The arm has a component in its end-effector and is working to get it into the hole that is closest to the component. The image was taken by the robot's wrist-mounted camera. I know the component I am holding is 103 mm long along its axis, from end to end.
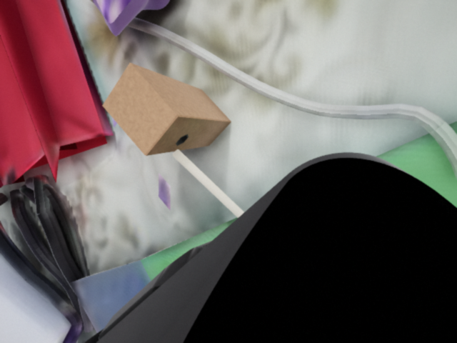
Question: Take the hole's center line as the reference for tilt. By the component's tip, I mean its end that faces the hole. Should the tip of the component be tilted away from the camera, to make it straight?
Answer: Yes
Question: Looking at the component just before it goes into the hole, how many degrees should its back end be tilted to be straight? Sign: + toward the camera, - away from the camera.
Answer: +10°
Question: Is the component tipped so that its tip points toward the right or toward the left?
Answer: Its tip points toward the left.
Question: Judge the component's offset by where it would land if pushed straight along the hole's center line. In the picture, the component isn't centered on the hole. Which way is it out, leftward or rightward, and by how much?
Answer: Leftward, 5.7 mm
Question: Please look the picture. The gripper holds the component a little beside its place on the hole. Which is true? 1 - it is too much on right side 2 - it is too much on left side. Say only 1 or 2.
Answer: 2
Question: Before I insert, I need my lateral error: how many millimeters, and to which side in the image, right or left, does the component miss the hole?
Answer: 5.7 mm, left
